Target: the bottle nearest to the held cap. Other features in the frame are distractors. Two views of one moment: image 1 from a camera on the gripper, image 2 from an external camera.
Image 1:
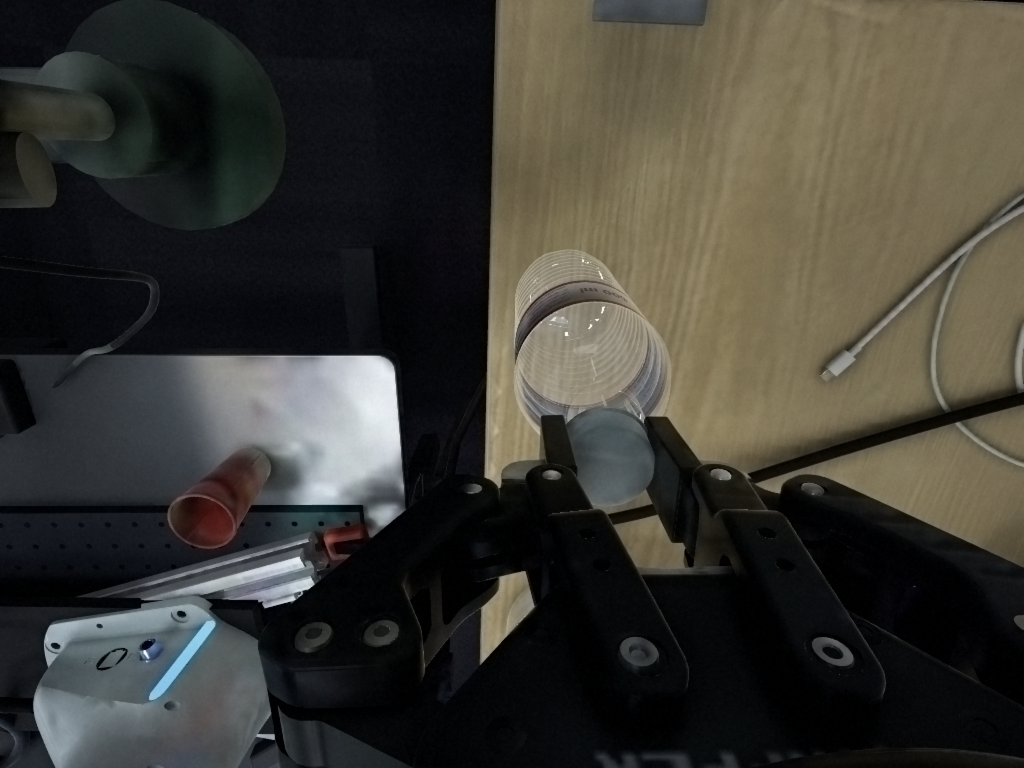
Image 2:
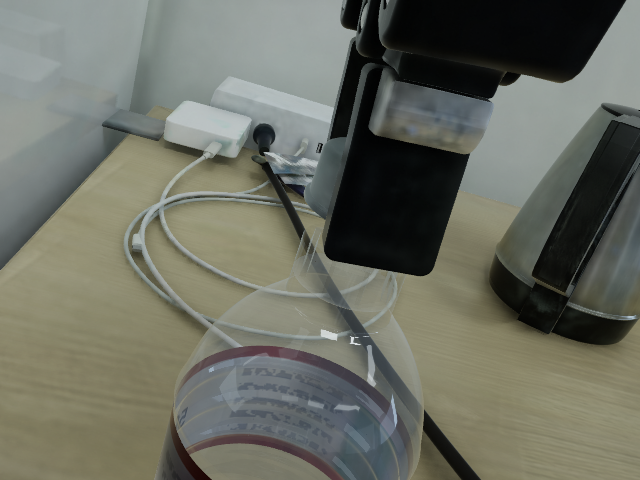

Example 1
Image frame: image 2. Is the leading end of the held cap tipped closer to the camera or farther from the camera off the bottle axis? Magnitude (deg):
Closer, 1°
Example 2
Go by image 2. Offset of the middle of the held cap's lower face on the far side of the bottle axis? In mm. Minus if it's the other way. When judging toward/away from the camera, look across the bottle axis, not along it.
-4
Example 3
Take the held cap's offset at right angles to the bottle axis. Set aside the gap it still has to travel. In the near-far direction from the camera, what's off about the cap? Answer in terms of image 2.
It's too near the camera.
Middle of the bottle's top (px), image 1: (610, 435)
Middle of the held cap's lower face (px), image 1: (603, 448)
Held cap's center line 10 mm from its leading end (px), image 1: (608, 465)
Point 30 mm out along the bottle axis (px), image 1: (627, 486)
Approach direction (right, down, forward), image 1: [0.01, -0.39, 0.92]
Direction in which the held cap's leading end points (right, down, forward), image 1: [0.00, -0.39, 0.92]
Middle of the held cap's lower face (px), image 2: (368, 212)
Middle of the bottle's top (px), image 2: (356, 248)
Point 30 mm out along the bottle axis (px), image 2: (399, 123)
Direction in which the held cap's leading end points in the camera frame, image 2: [-0.28, 0.88, 0.39]
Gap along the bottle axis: 11 mm
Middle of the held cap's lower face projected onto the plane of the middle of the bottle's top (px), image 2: (354, 255)
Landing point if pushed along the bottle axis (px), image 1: (598, 432)
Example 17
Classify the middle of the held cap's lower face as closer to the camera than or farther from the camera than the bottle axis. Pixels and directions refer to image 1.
Closer
